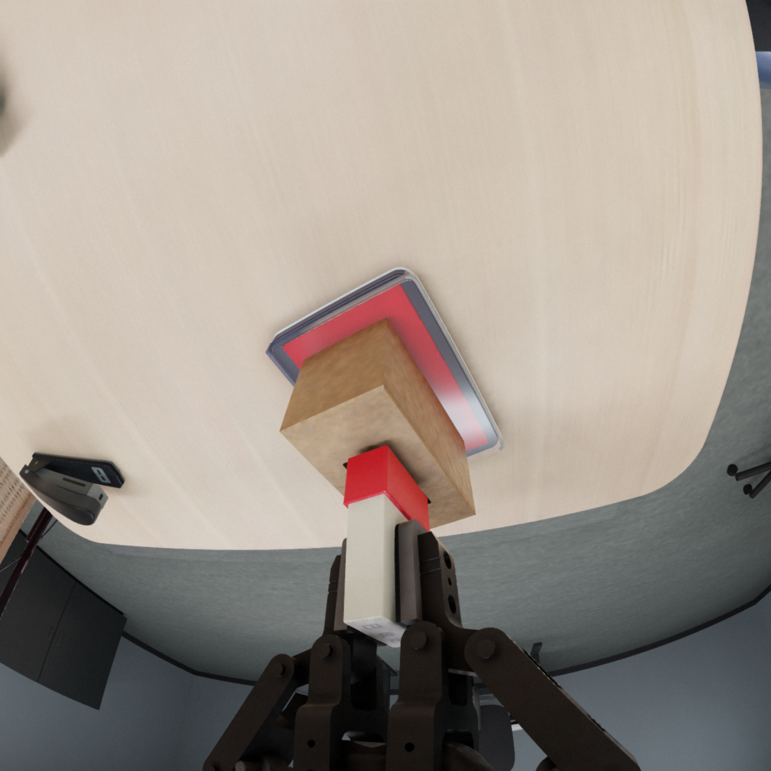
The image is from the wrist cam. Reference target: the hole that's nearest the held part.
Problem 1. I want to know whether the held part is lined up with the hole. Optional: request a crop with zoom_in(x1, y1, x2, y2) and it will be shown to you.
zoom_in(250, 350, 630, 730)
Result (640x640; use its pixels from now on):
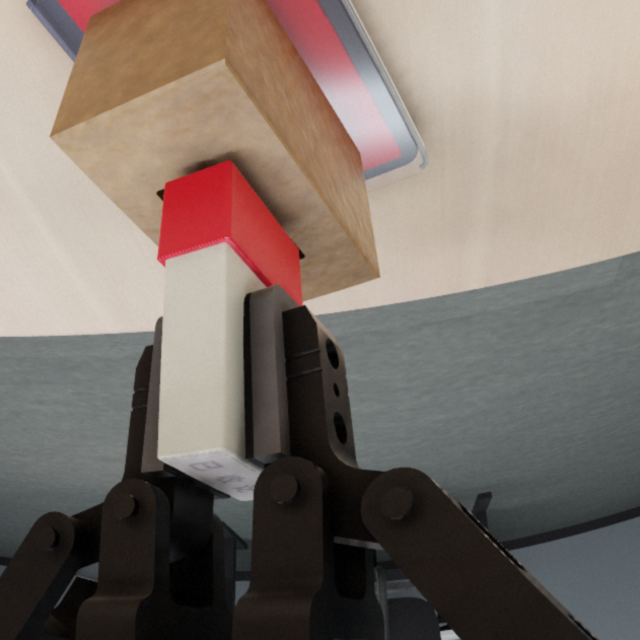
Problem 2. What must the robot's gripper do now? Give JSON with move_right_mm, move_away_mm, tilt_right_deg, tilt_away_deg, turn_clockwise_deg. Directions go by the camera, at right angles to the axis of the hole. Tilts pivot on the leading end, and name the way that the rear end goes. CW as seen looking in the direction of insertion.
{"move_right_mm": -0.2, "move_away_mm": 10.4, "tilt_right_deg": -1, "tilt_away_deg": 0, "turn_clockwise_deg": -2}
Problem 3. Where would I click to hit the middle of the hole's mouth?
(234, 227)
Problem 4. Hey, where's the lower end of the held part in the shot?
(235, 218)
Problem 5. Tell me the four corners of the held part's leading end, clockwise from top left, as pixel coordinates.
(163, 182), (230, 158), (300, 249), (239, 268)
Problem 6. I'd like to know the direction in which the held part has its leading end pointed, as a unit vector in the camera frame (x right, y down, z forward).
[0.01, -0.60, 0.80]
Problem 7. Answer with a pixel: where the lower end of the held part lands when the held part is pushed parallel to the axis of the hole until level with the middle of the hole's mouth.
(235, 201)
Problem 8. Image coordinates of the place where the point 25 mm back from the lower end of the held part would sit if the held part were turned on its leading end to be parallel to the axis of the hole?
(233, 305)
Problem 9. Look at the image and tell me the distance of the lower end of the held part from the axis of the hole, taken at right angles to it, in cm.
1.04
